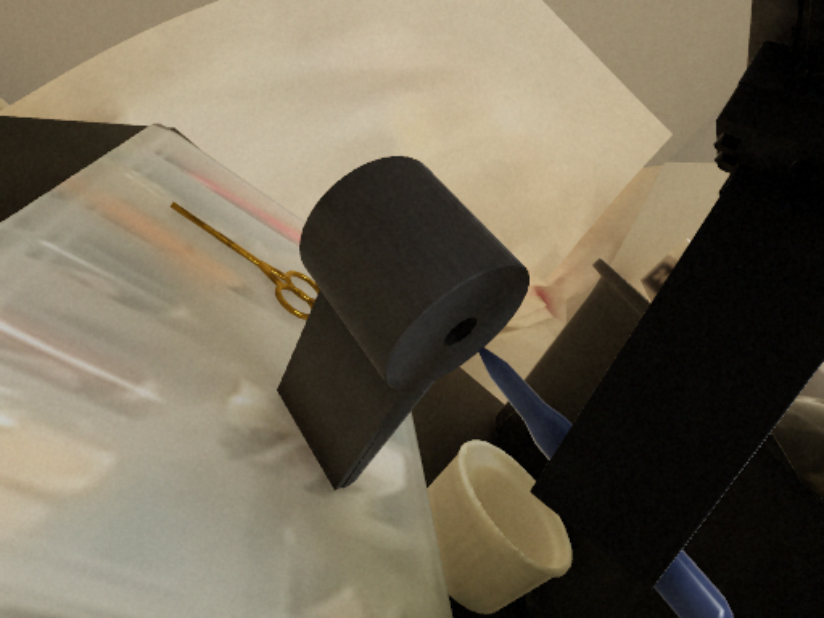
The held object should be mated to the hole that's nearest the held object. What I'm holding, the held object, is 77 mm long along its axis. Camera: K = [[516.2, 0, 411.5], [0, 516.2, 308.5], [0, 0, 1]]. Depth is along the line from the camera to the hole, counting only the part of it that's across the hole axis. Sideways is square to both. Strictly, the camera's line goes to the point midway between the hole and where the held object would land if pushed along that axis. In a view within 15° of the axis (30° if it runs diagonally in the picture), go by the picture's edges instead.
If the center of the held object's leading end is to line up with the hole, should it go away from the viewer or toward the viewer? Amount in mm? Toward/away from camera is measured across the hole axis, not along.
away, 1.0 mm

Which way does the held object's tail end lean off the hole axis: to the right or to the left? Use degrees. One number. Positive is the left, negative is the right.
0

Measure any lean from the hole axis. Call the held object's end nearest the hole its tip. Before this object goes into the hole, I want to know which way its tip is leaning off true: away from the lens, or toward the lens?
Toward the lens

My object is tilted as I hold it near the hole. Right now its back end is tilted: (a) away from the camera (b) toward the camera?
a
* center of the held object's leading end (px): (481, 349)
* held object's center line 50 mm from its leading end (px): (619, 511)
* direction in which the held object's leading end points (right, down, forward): [-0.58, -0.71, 0.41]
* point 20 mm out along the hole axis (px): (507, 387)
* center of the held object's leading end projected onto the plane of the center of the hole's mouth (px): (463, 328)
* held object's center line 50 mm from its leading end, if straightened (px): (618, 512)
